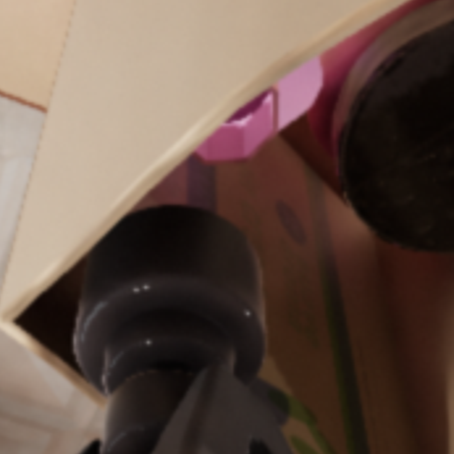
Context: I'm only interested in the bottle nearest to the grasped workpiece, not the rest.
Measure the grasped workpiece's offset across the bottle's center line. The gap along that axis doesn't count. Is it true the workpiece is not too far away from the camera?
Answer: Yes
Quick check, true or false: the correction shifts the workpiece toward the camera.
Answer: False
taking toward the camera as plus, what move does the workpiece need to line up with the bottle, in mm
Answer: -2 mm
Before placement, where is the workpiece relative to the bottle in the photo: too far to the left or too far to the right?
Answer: It's too far to the left.
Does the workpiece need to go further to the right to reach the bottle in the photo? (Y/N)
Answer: Y
